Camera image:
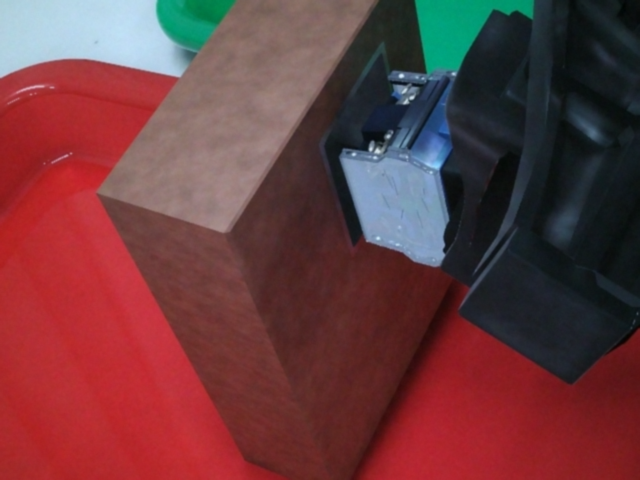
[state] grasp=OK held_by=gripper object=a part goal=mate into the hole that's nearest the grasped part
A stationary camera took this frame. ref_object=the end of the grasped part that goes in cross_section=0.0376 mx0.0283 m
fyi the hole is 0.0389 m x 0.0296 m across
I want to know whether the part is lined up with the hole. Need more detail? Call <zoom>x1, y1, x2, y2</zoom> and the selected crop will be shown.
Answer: <zoom>200, 30, 570, 400</zoom>
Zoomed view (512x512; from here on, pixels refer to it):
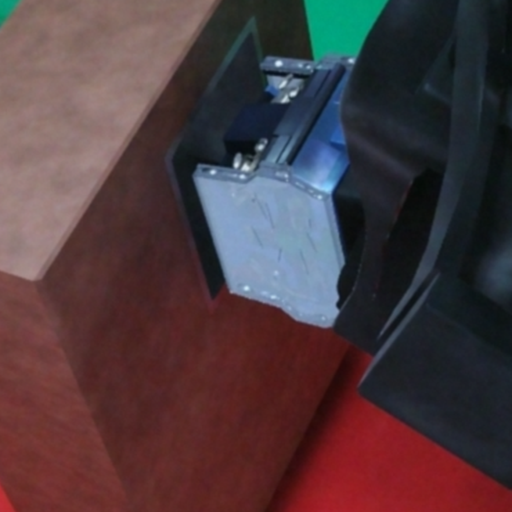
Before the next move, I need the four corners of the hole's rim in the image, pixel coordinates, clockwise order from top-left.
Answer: [251, 28], [283, 180], [212, 304], [170, 158]
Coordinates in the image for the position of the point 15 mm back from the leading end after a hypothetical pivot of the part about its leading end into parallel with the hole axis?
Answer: [327, 196]
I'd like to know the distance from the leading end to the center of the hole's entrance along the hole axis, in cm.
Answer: 0.27 cm
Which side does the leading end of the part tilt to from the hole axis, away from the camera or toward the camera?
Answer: Away
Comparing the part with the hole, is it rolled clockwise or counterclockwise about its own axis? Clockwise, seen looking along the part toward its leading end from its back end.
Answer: Clockwise
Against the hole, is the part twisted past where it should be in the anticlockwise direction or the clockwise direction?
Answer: clockwise
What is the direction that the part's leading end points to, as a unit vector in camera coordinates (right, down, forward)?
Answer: [-0.86, -0.22, 0.45]
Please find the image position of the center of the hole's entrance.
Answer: [231, 170]
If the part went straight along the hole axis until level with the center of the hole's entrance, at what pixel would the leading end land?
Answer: [232, 171]
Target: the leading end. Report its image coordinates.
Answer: [246, 175]
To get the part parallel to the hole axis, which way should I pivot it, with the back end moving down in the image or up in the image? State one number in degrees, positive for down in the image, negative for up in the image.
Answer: 3
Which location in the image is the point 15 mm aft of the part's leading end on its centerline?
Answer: [327, 192]
